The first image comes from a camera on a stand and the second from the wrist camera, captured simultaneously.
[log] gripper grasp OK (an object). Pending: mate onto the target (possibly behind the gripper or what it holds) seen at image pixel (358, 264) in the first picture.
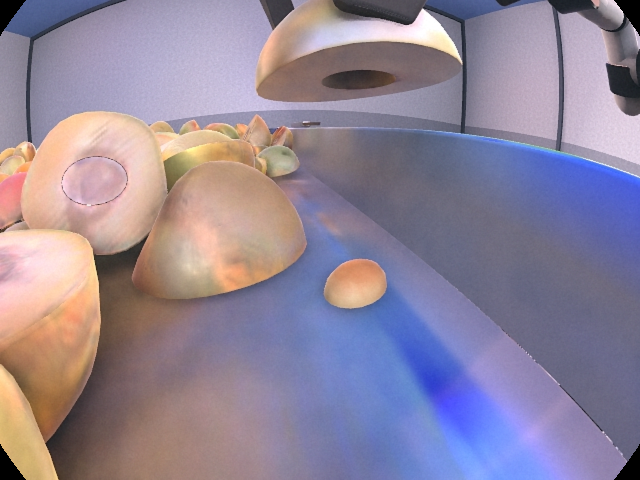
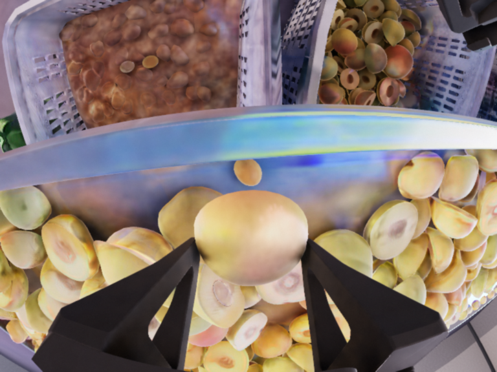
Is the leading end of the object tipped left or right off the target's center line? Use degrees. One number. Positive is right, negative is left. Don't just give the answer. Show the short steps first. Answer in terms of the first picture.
Leading end at [359, 80]
20 mm back along its center line: [347, 19]
If it were straight, that would be at [359, 17]
The difference has a component of 11.7 px left
At about 3.58 px/mm, that's 11.7 / 3.58 = 3.3 mm
Its rear end leans asin(3.3 / 20) = 9° that way, so its leading end points right
=> 9
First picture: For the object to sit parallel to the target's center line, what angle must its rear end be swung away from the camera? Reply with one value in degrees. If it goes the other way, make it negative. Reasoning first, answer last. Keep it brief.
If it were straight, the object would be seen about 101° from end-on
It's seen about 104° from end-on
Its rear end leans 104 - 101 = 3° farther from the camera, so its leading end points closer to the camera
=> -3
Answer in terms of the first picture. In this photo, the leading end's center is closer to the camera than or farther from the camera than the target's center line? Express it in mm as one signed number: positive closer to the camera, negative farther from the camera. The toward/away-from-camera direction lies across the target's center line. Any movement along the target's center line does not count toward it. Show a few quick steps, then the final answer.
The first picture: leading end at [359, 80], target at [358, 264]
The second picture: leading end at [251, 232], target at [249, 177]
Let g be the gap along the axis, d the offset away from the first picture's camera, and s the offset to the right in the first picture
s ≈ -1.9 mm
In the first picture it looks 48.8 mm out along the axis: 0.87 g + 0.49 d + 0.01 s = 48.8
In the second picture it looks -5.2 mm across the axis (right is positive): -0.83 d + 0.55 s = -5.2
Solving: g = 53.3 mm, d = 5.0 mm
=> -5.0
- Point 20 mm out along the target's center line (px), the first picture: [363, 200]
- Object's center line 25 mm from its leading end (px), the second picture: [251, 277]
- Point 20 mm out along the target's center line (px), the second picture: [253, 193]
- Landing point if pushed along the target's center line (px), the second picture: [241, 177]
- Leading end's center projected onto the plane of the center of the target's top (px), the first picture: [353, 256]
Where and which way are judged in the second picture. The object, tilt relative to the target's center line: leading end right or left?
Right
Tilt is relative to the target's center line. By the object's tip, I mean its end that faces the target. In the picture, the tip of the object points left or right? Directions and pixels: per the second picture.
right
